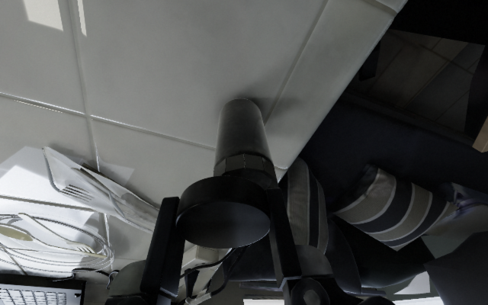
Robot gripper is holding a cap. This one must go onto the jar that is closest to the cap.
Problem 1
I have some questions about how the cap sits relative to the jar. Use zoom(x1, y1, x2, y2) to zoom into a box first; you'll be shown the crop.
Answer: zoom(120, 70, 320, 270)
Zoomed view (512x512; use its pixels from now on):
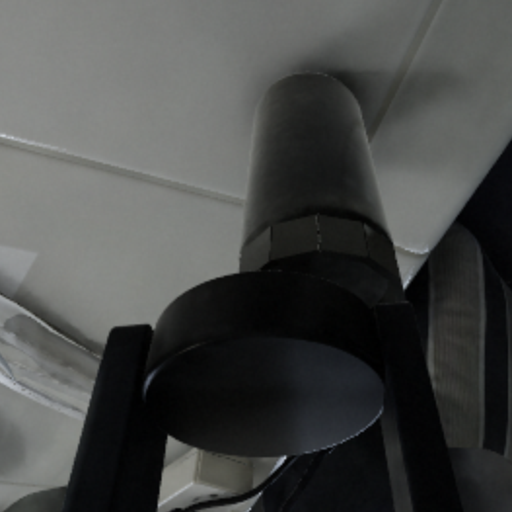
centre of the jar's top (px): x=320, y=314
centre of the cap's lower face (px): x=269, y=345
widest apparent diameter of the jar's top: 176 px
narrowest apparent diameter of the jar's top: 114 px
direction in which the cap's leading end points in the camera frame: [-0.06, -0.65, 0.76]
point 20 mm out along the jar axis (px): x=325, y=397
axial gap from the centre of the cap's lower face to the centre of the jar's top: 10 mm
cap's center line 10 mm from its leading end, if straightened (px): x=267, y=390
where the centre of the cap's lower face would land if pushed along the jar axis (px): x=270, y=307
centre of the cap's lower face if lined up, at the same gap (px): x=322, y=351
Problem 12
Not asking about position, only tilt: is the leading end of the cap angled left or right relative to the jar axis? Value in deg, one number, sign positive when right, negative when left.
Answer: -1
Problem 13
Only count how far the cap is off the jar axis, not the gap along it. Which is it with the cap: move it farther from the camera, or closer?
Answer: Move it farther from the camera, 3 mm.
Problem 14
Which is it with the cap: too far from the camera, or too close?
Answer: Too close to the camera, 3 mm.
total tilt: 2°
